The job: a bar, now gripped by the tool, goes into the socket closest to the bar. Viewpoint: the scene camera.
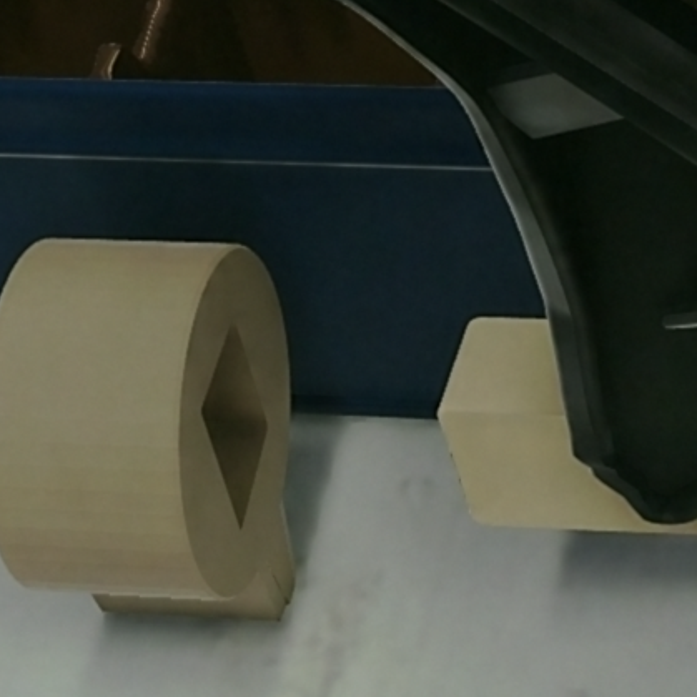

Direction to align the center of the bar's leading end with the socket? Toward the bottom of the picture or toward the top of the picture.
down

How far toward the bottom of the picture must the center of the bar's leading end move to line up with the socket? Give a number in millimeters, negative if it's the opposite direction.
1.5

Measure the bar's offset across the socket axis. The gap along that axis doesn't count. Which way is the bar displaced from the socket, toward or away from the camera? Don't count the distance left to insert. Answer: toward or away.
toward

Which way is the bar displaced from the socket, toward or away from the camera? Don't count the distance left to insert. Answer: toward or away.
toward

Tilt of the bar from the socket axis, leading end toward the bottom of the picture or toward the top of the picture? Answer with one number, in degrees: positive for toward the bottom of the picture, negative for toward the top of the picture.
1

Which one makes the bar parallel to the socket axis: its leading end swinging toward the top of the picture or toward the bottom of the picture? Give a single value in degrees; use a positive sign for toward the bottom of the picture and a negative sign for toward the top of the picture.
-1

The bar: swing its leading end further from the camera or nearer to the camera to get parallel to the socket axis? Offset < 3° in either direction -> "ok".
ok

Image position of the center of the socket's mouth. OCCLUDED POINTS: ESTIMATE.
(236, 422)

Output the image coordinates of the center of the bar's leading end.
(465, 419)

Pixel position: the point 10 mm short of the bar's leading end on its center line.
(551, 421)

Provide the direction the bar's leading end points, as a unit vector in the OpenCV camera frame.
[-0.96, -0.02, 0.29]

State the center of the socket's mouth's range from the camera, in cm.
50.2 cm

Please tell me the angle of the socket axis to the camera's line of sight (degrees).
72

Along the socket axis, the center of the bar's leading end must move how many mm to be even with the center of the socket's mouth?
30.6 mm

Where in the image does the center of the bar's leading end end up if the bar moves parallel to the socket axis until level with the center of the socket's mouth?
(210, 408)
